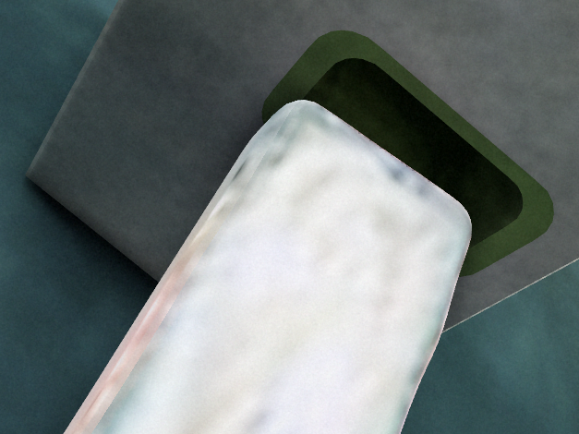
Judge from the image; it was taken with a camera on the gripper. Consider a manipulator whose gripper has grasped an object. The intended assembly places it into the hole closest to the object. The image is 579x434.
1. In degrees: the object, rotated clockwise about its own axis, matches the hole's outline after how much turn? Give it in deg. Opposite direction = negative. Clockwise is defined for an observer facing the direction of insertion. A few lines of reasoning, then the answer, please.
Across its leading end, its midline runs from [286, 109] to [447, 222]
Matched to the hole, that would run from [287, 108] to [446, 223]
So it's rolled about 1° counterclockwise
=> 1
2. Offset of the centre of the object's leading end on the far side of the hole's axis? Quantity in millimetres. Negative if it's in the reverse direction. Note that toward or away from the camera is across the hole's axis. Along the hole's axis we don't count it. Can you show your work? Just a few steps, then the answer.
Leading end at [368, 167], hole at [401, 164]
Gap along the axis ≈ 4.6 mm
Pushed straight in, it lands at [375, 151]
Its miss has a component of 1.6 px to the near side
Scale that way ≈ 5.07 px/mm
Offset = 1.6 / 5.07 = 0.3 mm
=> -0.3
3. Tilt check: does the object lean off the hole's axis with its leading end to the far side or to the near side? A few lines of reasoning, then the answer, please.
Leading end at [368, 167]
30 mm back along its center line: [286, 332]
If it were straight, that would be at [305, 297]
The difference has a component of 51.3 px to the far side
At about 4.87 px/mm, that's 51.3 / 4.87 = 10.5 mm
Its rear end leans asin(10.5 / 30) = 20° that way, so its leading end points to the near side
=> near side
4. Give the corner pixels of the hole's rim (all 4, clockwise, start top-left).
[353, 43], [540, 204], [442, 266], [276, 126]
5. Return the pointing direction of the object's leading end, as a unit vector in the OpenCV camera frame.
[0.46, -0.77, 0.44]
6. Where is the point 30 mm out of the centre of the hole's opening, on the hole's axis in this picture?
[348, 289]
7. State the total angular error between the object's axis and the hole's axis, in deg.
21°
